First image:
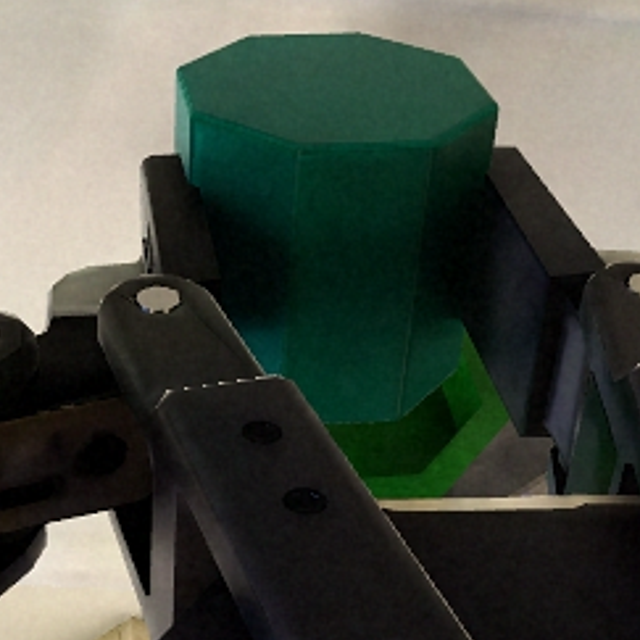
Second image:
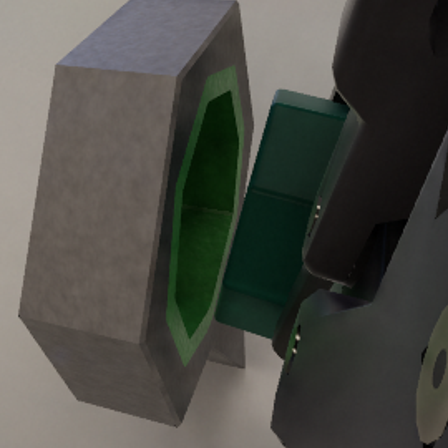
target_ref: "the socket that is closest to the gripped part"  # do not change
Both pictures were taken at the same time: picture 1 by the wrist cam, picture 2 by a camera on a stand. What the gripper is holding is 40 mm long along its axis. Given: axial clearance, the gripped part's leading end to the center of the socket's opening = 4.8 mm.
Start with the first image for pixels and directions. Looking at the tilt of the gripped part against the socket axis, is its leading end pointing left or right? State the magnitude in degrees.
1 deg right
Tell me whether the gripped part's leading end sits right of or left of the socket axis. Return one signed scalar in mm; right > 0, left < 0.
-3.4
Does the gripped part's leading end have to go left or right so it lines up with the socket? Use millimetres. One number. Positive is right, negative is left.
3.4
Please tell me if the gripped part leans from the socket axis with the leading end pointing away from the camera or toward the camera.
toward
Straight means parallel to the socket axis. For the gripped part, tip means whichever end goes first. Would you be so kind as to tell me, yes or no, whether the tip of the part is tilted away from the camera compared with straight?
No
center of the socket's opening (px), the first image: [330, 372]
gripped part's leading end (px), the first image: [309, 347]
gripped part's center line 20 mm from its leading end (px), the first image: [320, 223]
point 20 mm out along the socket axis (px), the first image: [343, 268]
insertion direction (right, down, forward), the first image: [0.06, 0.71, 0.70]
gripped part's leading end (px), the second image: [244, 201]
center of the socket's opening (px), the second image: [210, 211]
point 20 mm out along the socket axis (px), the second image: [337, 231]
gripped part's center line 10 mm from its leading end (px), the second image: [305, 218]
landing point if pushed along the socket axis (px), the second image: [215, 196]
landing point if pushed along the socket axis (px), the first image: [307, 370]
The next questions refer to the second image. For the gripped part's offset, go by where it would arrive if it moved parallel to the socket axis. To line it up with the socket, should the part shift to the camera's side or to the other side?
the camera's side
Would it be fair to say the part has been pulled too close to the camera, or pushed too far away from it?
pushed
